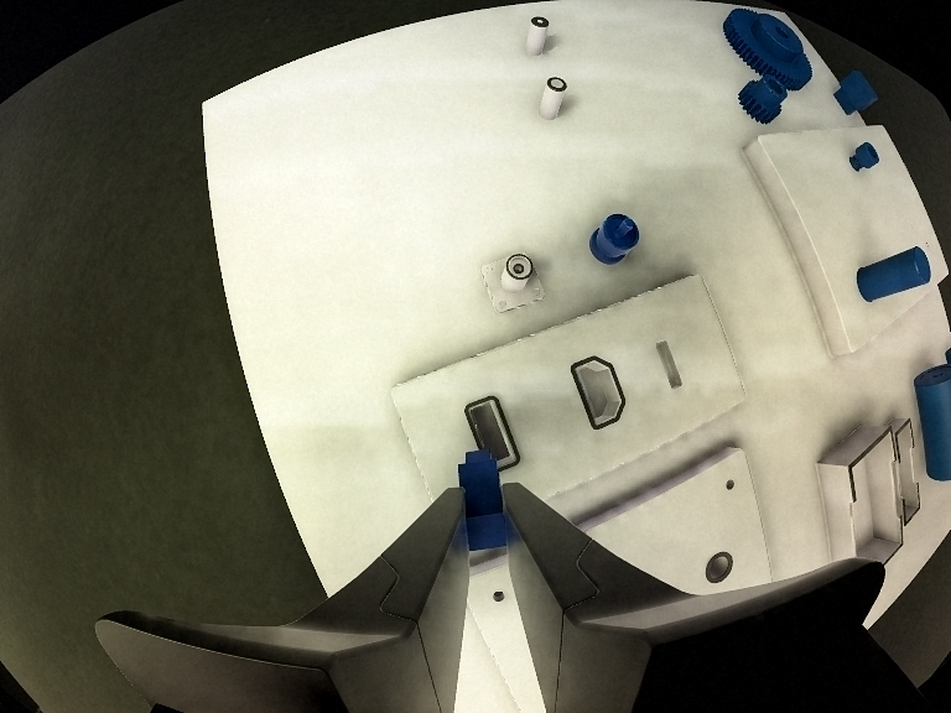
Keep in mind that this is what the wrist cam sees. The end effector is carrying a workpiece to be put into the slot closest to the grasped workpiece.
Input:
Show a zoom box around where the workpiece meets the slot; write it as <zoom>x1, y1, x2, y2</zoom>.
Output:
<zoom>400, 380, 630, 610</zoom>
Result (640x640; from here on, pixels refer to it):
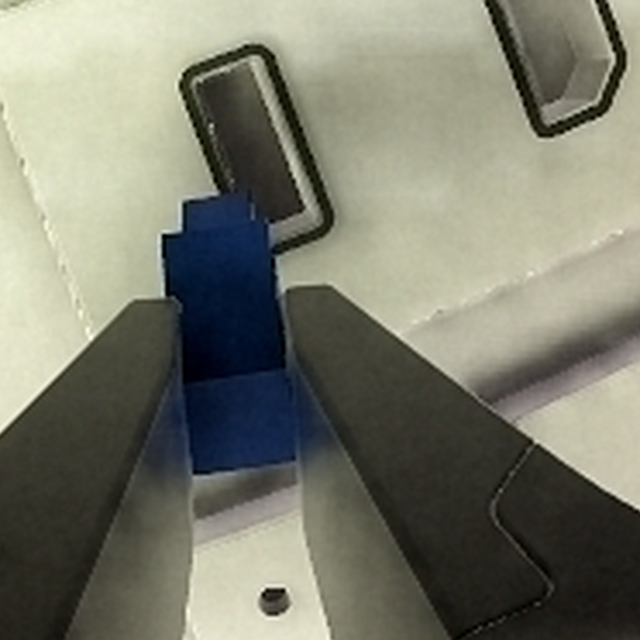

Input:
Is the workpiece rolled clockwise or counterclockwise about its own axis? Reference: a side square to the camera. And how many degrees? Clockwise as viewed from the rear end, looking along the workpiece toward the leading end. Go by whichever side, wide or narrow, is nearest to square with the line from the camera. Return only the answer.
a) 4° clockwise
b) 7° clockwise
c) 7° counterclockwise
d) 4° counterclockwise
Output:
c

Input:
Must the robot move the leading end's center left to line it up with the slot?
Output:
no

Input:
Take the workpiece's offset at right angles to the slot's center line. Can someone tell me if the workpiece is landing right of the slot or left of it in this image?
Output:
It's landing left of it.
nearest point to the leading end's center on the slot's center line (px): (268,160)

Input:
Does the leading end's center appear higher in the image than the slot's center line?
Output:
no

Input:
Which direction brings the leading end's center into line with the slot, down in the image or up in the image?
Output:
up

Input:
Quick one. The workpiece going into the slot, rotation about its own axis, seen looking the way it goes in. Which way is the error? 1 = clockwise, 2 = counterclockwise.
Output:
1

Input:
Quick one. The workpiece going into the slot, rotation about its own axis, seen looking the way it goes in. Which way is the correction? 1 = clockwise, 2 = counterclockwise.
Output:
2
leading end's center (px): (231,275)
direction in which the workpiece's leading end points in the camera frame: [-0.01, -0.21, 0.98]

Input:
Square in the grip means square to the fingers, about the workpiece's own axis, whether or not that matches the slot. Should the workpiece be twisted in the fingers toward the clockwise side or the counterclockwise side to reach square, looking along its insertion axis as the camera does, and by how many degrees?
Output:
the clockwise side, 6 degrees

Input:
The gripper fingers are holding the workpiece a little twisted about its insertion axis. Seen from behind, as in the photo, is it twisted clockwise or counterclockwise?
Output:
Counterclockwise

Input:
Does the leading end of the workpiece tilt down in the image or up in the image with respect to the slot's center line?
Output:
up
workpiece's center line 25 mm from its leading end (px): (238,418)

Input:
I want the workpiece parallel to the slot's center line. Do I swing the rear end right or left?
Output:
right

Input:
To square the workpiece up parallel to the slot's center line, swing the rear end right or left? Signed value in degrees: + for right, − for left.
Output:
2
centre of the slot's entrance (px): (257,152)
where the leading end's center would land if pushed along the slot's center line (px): (223,256)
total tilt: 19°
